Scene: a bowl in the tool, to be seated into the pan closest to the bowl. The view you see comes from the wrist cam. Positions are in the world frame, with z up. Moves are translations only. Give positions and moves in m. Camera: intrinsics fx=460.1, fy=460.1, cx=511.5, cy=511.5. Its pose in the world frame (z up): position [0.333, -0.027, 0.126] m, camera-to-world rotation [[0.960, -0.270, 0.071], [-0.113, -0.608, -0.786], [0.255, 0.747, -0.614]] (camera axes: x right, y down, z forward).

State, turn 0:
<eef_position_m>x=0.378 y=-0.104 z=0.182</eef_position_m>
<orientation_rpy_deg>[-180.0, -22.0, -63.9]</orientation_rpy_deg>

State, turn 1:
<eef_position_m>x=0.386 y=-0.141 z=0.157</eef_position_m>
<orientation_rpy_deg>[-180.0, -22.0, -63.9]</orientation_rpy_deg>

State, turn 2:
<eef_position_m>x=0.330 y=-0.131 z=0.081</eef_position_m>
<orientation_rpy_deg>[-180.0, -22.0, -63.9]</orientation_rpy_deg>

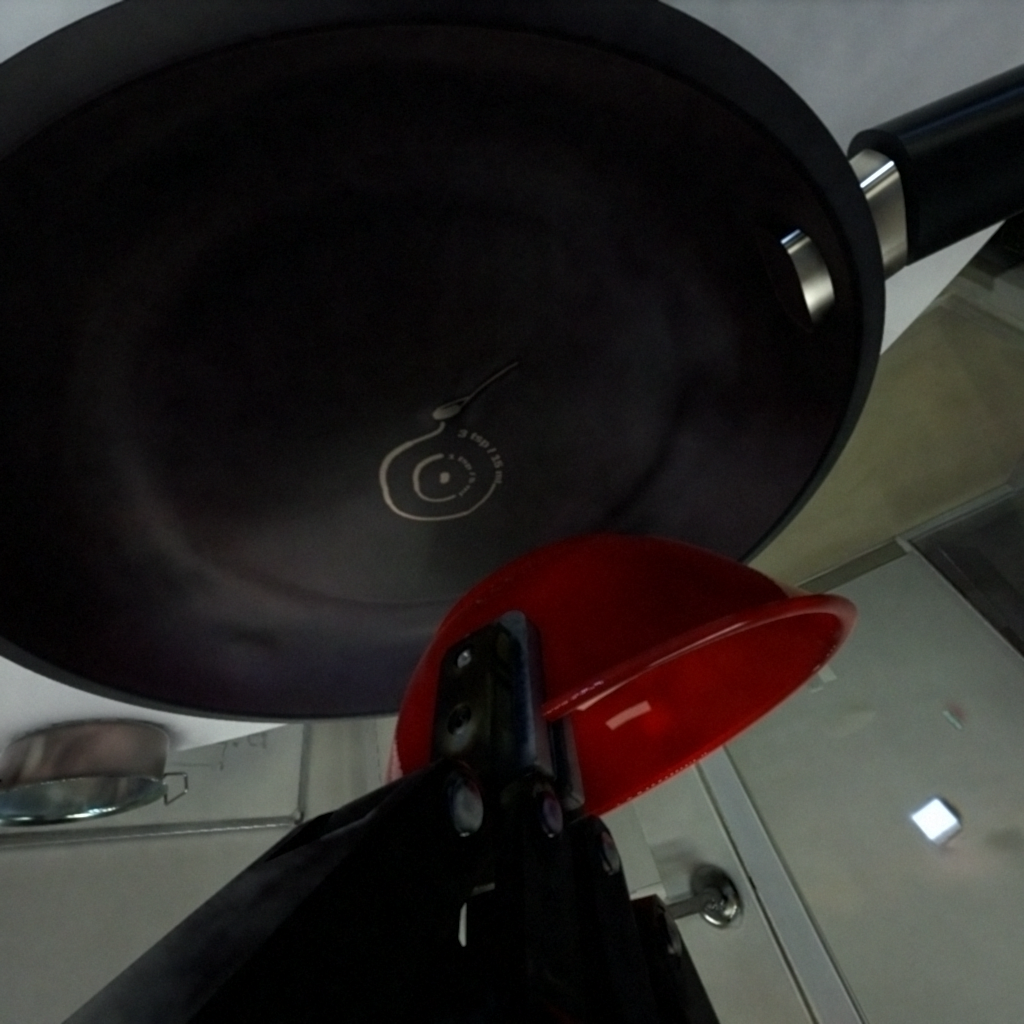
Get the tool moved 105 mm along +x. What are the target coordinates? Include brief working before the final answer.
Now at x=0.330 y=-0.131 z=0.081
Move by x=0.105 y=0.000 z=0.000
x: 0.330 + 0.105 = 0.435
y: -0.131 + 0.000 = -0.131
z: 0.081 + 0.000 = 0.081
=> x=0.435 y=-0.131 z=0.081
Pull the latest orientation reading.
[-180.0, -22.0, -63.9]
